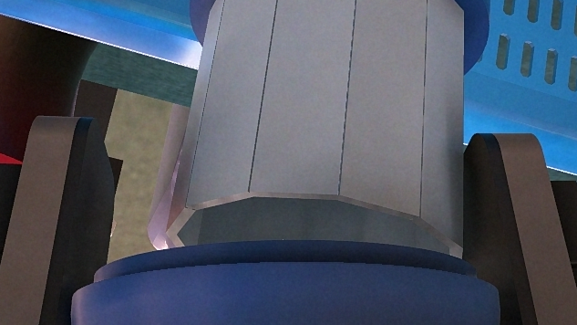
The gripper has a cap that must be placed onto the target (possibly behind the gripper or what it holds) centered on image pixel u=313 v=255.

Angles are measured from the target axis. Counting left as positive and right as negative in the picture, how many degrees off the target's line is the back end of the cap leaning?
-7°
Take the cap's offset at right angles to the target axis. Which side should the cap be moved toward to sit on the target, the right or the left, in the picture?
right
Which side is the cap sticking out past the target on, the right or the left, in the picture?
left
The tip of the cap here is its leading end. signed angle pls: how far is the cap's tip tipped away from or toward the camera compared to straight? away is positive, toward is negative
-8°
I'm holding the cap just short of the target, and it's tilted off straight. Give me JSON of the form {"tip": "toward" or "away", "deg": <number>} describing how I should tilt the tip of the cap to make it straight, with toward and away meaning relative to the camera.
{"tip": "away", "deg": 8}
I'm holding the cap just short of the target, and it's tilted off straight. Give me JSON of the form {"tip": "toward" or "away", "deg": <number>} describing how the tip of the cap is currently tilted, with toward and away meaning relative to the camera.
{"tip": "toward", "deg": 8}
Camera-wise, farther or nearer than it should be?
Nearer
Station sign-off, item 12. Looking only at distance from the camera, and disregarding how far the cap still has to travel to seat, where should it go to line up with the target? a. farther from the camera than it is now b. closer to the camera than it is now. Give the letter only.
a
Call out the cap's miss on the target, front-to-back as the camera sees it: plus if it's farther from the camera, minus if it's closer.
-13.9 mm
